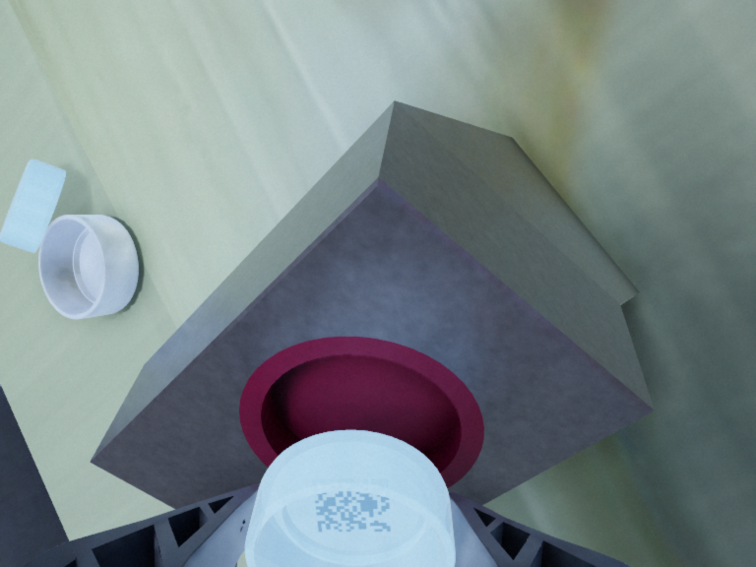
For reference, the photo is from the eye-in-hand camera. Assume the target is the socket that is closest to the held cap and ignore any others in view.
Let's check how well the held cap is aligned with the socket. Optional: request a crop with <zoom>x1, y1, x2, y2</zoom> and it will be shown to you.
<zoom>160, 197, 530, 567</zoom>
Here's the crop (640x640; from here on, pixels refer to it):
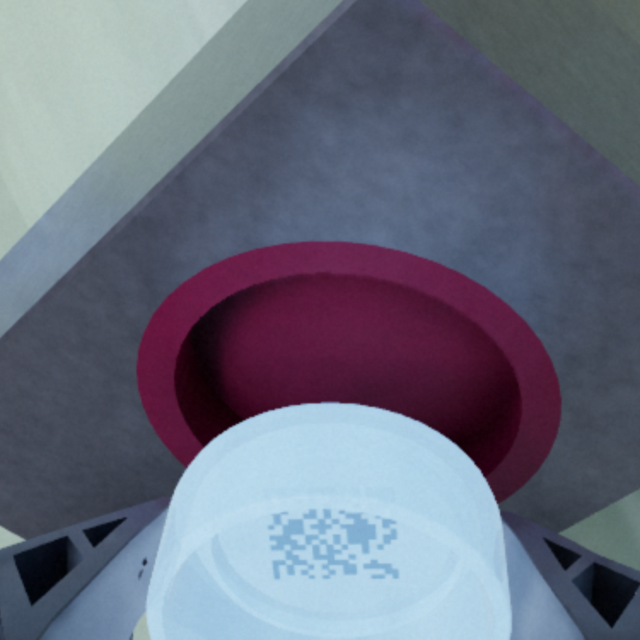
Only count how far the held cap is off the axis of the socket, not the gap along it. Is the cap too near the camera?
No
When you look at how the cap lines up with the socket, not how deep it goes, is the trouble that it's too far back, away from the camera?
Yes
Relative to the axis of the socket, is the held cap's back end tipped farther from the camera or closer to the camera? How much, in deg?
closer, 7°
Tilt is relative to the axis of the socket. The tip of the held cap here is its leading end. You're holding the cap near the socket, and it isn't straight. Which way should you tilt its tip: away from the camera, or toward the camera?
toward
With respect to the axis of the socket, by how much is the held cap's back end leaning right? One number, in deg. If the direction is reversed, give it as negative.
3
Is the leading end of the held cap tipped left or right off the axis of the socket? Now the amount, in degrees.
left, 3°
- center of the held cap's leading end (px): (336, 521)
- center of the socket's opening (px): (346, 403)
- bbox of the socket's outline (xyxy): [174, 273, 521, 512]
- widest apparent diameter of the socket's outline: 350 px
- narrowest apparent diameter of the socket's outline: 235 px
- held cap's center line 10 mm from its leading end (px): (330, 605)
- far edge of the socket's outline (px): (330, 510)
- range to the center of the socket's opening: 12.2 cm
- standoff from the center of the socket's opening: 11.0 mm
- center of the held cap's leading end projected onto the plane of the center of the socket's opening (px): (349, 434)
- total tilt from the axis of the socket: 8°
